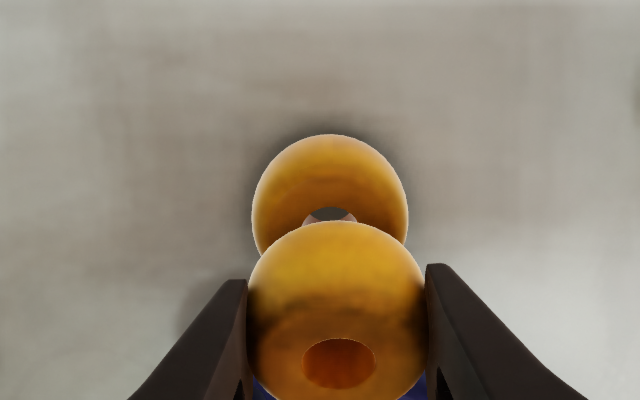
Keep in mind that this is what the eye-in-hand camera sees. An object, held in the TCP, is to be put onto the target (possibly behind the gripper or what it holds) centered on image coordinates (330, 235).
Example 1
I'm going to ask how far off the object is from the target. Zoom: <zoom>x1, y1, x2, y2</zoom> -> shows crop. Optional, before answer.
<zoom>200, 90, 510, 400</zoom>
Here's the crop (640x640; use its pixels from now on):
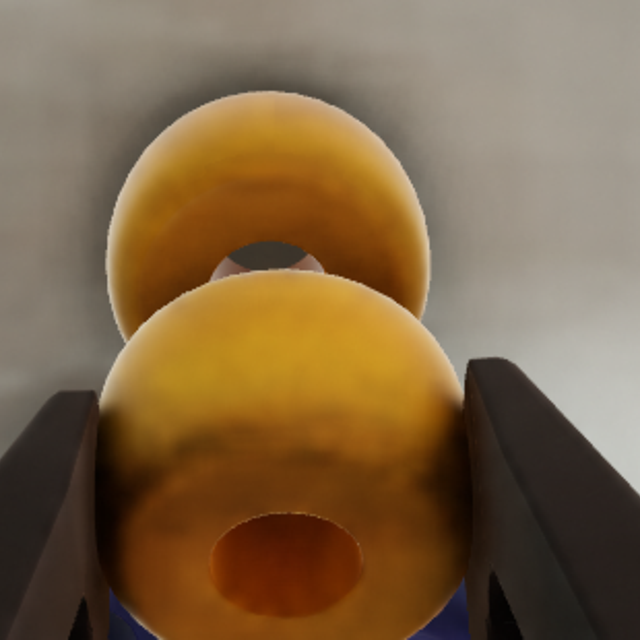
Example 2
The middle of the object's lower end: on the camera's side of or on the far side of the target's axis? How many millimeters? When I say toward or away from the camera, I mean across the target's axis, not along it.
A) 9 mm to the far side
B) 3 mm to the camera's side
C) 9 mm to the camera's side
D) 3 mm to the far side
D
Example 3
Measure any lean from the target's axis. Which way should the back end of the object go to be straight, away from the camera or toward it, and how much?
Toward the camera, 14 degrees.
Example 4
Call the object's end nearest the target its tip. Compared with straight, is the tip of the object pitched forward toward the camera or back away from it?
The tip is pitched forward toward the camera.
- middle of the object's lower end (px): (280, 388)
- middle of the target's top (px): (269, 300)
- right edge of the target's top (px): (419, 294)
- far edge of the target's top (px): (275, 432)
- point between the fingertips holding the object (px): (281, 441)
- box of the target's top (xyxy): [122, 161, 417, 430]
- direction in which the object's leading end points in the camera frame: [-0.01, -0.59, 0.81]
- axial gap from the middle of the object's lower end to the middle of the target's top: 11 mm
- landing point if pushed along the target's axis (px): (277, 330)
